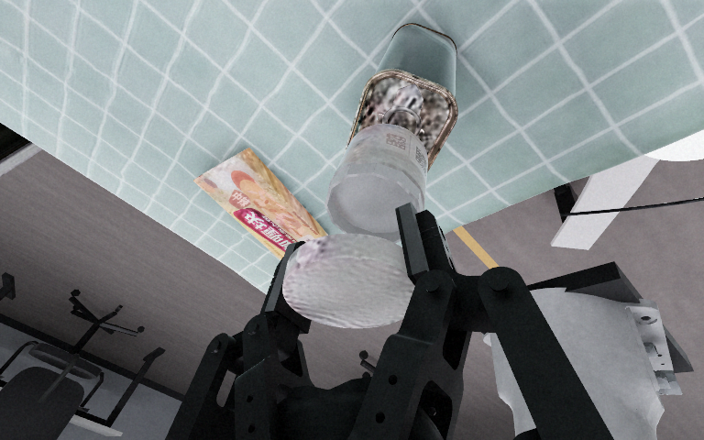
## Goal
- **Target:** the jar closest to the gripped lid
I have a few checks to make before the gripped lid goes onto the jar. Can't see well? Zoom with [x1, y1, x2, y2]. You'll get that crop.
[240, 150, 500, 410]
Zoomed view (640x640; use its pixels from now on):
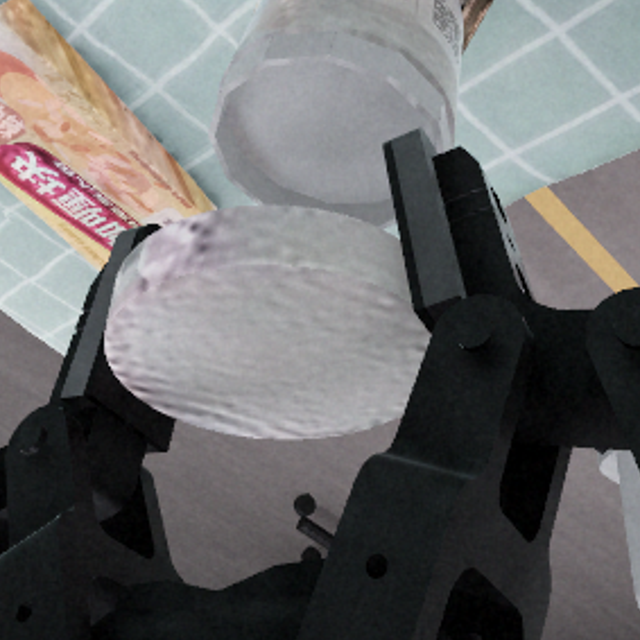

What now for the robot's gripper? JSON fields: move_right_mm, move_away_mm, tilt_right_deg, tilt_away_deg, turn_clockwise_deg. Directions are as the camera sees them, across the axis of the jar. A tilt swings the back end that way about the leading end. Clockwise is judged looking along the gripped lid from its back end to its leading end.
{"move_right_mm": 0.4, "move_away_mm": 0.4, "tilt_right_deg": -11, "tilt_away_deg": 0, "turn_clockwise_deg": 0}
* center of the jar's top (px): [324, 152]
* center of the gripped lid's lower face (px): [277, 308]
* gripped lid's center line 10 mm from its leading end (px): [275, 361]
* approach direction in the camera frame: [0.23, -0.70, 0.68]
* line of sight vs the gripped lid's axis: 57°
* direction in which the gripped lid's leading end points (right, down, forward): [0.04, -0.74, 0.68]

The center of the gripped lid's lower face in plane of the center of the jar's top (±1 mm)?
no
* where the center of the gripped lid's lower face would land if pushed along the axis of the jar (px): [323, 151]
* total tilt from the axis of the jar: 11°
